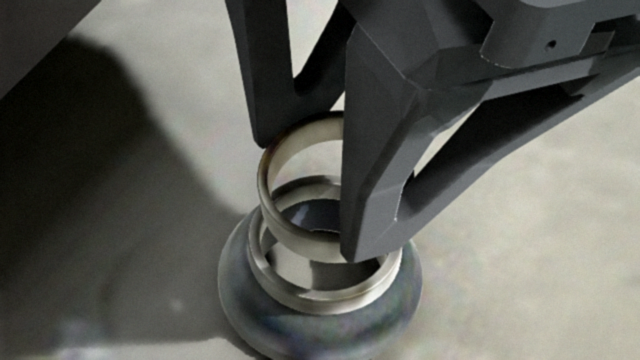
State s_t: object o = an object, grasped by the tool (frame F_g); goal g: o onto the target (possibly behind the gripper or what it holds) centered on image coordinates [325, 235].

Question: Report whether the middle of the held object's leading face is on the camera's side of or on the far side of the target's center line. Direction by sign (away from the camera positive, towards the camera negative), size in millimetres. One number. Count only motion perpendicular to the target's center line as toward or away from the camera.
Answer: 1.4
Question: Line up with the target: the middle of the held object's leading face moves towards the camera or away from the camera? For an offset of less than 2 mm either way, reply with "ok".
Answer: ok
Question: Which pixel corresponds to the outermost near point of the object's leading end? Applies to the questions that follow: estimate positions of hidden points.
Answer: (335, 263)
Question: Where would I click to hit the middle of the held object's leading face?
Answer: (338, 196)
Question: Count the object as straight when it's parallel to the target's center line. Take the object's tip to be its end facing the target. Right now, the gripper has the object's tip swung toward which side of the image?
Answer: Right
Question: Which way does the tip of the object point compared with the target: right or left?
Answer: Right
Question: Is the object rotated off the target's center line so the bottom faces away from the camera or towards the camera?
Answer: away
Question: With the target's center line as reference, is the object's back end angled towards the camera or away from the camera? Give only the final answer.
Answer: towards
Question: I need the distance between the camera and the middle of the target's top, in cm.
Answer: 39.3 cm
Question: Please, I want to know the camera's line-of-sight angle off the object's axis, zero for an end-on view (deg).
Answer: 32°
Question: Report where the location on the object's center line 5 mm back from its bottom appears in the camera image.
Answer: (336, 184)
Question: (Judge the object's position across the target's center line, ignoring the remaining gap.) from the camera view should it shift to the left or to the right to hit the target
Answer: to the left
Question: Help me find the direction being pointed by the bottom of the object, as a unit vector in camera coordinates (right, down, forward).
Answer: [0.07, 0.54, 0.84]
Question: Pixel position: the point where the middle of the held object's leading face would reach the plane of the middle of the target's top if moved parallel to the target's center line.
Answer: (336, 231)
